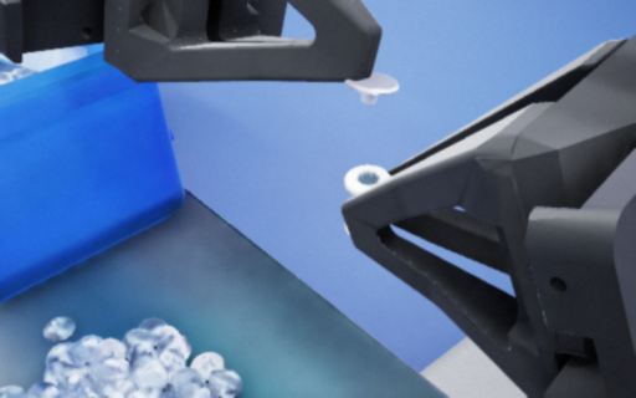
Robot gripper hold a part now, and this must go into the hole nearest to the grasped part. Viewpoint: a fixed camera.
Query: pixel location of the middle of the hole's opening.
(368, 178)
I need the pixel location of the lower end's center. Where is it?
(368, 102)
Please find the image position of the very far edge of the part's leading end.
(368, 99)
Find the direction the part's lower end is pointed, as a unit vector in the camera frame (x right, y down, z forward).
[-0.12, 0.87, 0.48]
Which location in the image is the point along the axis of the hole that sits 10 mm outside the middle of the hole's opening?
(368, 149)
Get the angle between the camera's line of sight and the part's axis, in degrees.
69°
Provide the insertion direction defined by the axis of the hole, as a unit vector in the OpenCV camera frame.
[0.05, 0.79, 0.61]
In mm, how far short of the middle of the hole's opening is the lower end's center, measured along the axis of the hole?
23.1 mm
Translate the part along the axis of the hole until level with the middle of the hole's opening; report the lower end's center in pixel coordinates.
(368, 173)
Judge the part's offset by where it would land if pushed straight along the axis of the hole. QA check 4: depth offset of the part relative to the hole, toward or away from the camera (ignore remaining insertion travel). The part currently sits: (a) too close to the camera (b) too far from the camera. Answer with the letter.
b
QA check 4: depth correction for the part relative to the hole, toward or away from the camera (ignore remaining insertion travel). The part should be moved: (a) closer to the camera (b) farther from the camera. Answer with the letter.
a
